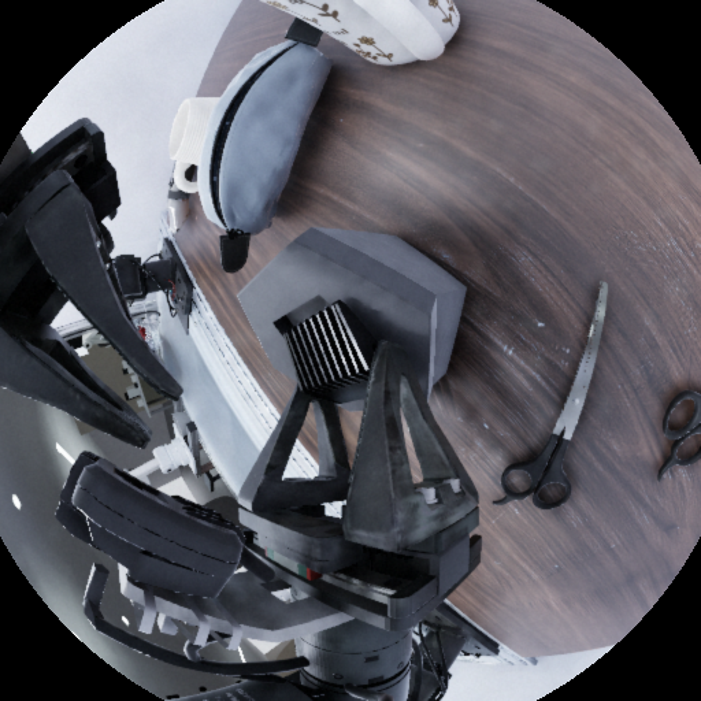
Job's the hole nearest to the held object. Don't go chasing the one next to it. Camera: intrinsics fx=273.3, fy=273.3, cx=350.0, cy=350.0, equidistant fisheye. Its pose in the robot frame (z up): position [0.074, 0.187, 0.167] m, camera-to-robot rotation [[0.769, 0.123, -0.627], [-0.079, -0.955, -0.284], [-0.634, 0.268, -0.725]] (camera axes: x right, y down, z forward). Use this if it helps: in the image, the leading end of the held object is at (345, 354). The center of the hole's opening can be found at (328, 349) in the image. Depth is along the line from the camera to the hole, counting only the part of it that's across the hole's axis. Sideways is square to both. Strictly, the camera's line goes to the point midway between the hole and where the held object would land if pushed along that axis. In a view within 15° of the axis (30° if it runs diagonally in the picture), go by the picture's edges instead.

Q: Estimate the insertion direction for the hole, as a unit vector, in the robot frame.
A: [-0.16, 0.45, -0.88]
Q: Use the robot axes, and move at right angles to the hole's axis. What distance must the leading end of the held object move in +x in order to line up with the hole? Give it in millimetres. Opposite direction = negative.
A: -14
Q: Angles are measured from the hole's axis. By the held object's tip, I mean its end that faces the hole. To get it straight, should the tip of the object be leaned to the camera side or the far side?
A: Lean it 5.9° to the camera side.
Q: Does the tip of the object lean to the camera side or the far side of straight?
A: It leans to the far side, by 5.9°.
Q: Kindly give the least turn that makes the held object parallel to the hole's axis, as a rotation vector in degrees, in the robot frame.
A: [4, -4, -3]
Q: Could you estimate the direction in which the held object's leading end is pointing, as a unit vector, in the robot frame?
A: [-0.23, 0.38, -0.89]
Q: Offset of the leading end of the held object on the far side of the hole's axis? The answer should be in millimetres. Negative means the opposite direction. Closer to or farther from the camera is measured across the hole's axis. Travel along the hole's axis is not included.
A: -11
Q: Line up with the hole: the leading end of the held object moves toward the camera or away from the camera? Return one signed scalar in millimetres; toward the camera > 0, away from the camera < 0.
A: -11
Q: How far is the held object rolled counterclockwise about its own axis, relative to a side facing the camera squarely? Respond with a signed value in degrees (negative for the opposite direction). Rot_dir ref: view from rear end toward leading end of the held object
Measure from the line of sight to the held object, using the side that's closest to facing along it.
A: -28.3
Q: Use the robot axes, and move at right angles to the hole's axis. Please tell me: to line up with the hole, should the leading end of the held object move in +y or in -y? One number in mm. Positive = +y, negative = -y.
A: -2
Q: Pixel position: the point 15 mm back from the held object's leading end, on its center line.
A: (333, 375)
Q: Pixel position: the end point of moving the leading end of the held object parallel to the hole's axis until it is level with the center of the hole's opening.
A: (349, 348)
